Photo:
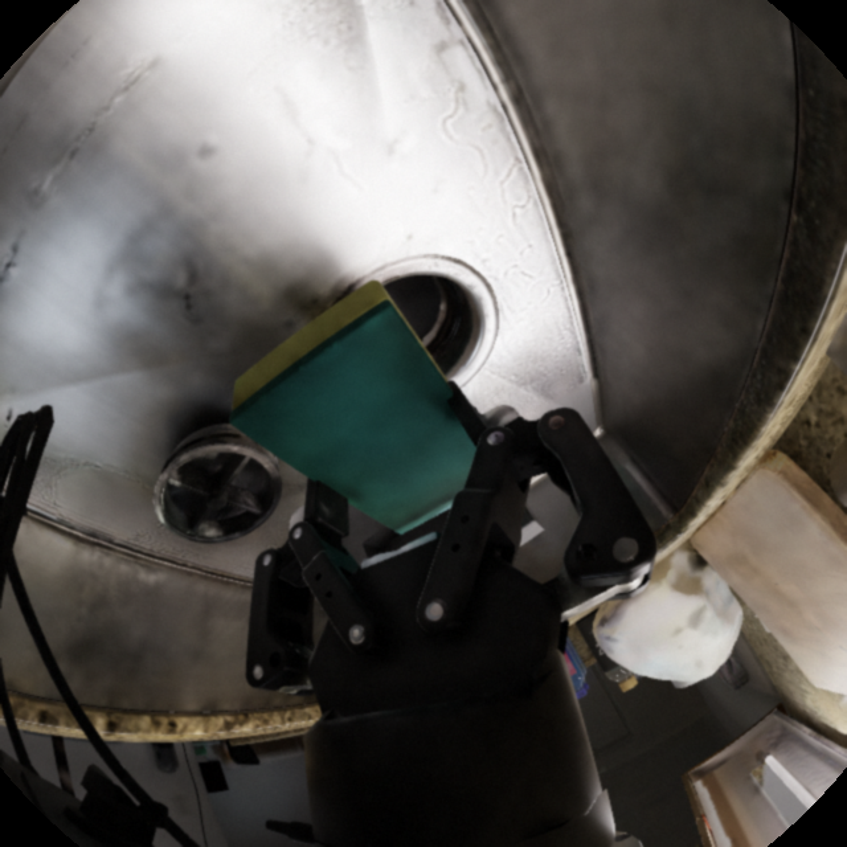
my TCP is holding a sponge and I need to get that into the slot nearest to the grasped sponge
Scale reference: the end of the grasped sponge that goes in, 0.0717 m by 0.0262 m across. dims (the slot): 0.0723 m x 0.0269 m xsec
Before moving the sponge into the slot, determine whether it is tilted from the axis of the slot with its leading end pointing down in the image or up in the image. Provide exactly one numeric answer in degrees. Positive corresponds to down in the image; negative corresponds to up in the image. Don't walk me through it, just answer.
5

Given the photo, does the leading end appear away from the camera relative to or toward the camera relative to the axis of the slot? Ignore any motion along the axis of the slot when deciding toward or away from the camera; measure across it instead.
Toward

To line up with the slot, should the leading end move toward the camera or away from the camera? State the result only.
Away

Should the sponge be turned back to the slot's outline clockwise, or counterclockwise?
counterclockwise

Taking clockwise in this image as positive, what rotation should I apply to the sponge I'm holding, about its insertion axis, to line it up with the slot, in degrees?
-4°
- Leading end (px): (445, 490)
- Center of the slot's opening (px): (412, 531)
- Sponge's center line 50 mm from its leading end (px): (404, 450)
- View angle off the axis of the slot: 33 degrees
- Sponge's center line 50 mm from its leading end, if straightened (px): (401, 459)
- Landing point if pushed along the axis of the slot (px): (450, 493)
